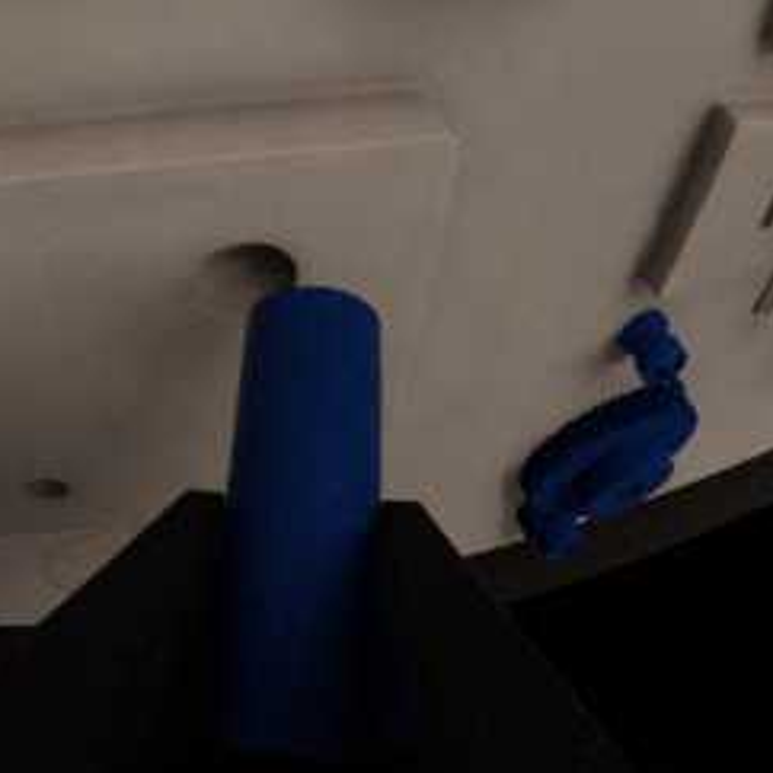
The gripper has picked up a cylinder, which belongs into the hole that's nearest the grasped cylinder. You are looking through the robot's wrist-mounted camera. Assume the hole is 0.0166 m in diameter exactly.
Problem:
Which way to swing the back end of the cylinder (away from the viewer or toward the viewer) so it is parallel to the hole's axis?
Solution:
Toward
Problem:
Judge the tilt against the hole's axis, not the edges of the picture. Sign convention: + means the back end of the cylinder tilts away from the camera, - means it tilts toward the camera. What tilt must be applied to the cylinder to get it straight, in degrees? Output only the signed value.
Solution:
-3
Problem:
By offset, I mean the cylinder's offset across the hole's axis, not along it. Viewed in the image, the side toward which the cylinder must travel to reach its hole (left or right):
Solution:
Left
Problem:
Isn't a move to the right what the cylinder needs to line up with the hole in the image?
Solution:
No
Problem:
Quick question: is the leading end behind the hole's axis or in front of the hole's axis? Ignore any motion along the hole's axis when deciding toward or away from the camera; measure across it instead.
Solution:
In front
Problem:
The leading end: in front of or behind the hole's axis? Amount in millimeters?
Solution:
14 mm in front
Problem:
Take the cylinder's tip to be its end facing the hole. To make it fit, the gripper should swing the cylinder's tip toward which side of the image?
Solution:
Left
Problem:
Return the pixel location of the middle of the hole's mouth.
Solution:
(244, 283)
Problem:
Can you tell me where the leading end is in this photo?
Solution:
(314, 323)
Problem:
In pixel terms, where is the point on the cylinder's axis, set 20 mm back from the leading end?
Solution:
(304, 477)
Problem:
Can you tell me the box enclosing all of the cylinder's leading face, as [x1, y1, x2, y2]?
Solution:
[247, 283, 381, 359]
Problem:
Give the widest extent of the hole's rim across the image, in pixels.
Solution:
108
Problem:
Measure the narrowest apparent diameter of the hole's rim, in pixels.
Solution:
73
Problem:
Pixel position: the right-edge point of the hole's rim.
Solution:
(297, 270)
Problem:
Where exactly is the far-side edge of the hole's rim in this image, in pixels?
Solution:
(254, 317)
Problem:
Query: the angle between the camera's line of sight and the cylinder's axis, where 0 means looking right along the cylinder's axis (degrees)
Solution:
56
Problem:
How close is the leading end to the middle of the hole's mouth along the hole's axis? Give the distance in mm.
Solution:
22 mm
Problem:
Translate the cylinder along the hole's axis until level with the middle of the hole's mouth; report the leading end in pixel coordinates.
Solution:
(278, 203)
